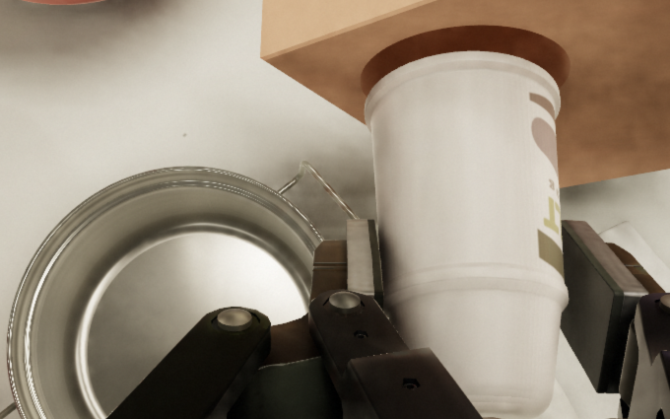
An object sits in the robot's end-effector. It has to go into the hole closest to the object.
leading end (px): [459, 106]
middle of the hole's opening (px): [462, 79]
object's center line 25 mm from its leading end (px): [465, 201]
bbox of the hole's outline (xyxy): [360, 25, 570, 121]
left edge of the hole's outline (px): [361, 88]
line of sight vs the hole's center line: 63 deg
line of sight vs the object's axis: 59 deg
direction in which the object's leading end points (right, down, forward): [0.03, -0.90, 0.43]
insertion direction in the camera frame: [0.01, -0.94, 0.33]
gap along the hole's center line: 6.5 mm
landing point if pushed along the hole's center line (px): [458, 82]
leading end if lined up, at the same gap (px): [464, 104]
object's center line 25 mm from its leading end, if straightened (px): [465, 206]
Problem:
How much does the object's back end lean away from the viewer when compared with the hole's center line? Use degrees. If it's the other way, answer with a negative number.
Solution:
-6
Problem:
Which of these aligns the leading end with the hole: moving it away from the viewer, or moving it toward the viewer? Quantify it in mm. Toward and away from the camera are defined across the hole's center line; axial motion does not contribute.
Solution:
1.0 mm toward
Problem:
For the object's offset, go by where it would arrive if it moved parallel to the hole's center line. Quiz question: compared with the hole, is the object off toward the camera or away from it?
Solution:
Away from it
